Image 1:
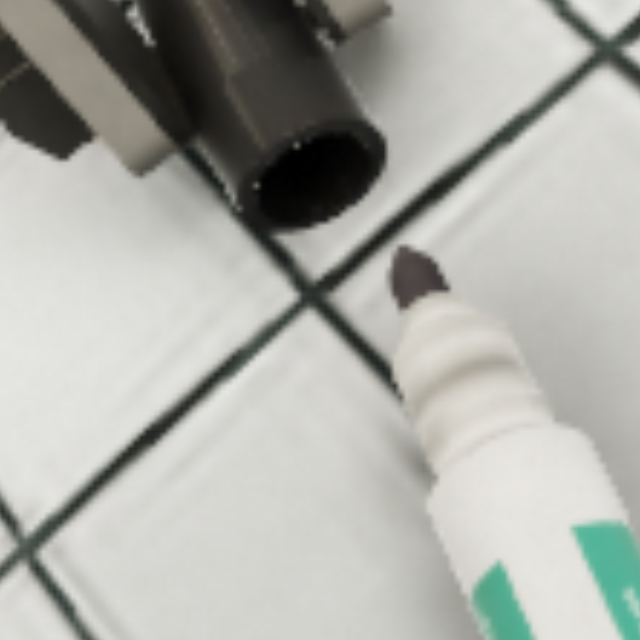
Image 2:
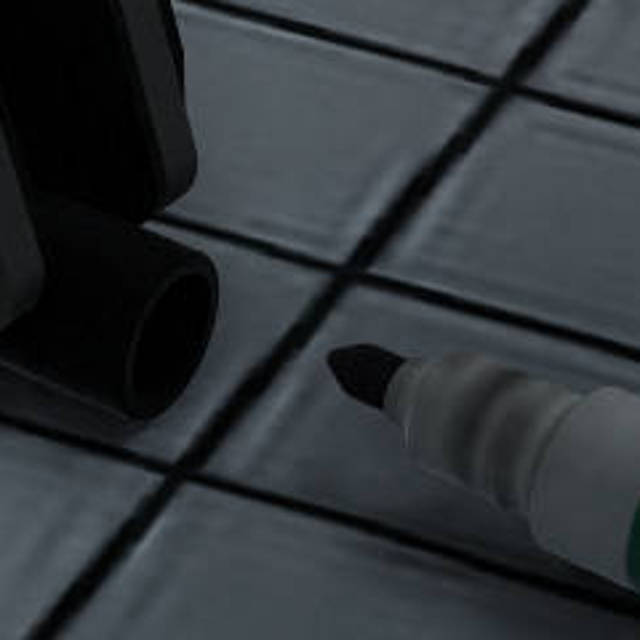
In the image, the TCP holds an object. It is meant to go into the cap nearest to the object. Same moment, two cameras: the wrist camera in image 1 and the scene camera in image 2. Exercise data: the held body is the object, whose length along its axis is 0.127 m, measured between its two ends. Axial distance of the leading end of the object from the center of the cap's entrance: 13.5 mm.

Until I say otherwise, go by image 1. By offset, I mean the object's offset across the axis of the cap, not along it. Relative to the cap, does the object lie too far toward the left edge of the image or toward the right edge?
It lies too far toward the right edge.
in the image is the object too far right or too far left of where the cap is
too far right
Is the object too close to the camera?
Yes.
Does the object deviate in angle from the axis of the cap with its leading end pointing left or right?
right
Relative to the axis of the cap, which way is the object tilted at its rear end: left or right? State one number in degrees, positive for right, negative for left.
-4.1
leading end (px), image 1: (400, 248)
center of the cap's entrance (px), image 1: (314, 178)
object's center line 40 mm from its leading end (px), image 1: (572, 612)
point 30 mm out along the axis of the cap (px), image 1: (449, 414)
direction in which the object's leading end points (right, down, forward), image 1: [-0.37, -0.86, 0.35]
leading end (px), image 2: (330, 356)
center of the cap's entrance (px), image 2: (171, 338)
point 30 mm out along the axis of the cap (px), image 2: (467, 462)
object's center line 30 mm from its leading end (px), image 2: (618, 485)
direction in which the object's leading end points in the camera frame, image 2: [-0.77, -0.40, 0.50]
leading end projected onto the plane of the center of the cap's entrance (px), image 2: (198, 301)
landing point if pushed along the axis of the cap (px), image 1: (340, 147)
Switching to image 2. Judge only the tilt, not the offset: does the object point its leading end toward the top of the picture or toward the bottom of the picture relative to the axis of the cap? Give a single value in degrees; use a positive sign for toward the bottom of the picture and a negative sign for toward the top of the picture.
-1.5
